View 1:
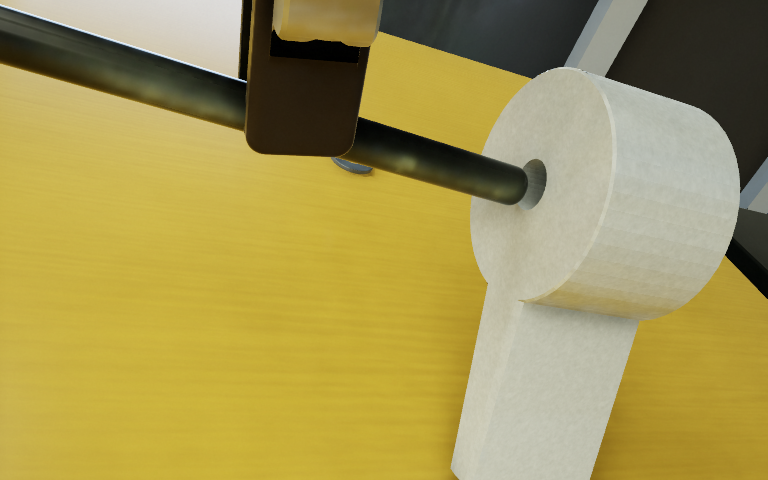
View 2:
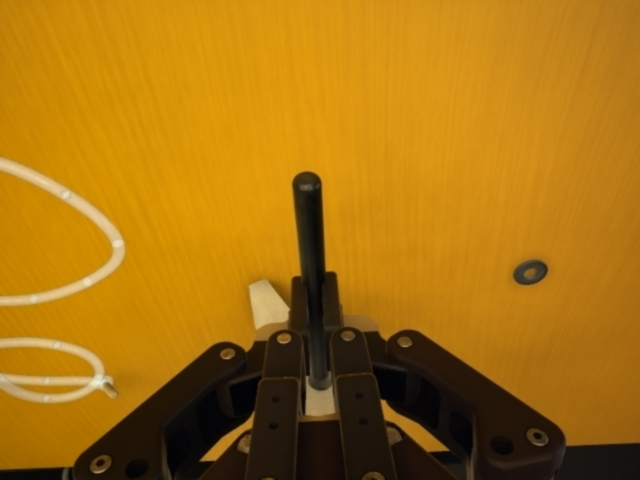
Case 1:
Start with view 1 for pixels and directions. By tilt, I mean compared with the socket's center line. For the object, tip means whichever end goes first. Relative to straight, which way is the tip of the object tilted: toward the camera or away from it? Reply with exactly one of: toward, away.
away
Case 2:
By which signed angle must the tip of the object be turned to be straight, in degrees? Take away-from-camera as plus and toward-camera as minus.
-3°
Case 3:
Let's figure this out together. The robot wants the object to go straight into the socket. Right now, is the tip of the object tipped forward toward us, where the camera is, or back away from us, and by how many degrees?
Back away from us, 3 degrees.
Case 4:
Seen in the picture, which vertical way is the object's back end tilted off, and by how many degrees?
Up, 3°
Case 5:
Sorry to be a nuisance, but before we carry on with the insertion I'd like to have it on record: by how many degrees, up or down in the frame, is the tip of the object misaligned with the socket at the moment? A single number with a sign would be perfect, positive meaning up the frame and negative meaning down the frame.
-3°
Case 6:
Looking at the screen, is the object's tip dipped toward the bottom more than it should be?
Yes
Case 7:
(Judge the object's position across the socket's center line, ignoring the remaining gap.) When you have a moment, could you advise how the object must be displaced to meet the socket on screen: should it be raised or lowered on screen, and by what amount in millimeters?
Raised, 1.5 mm
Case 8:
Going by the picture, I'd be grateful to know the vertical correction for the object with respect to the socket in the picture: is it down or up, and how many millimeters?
Up, 1.5 mm
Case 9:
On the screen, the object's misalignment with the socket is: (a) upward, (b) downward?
(b) downward
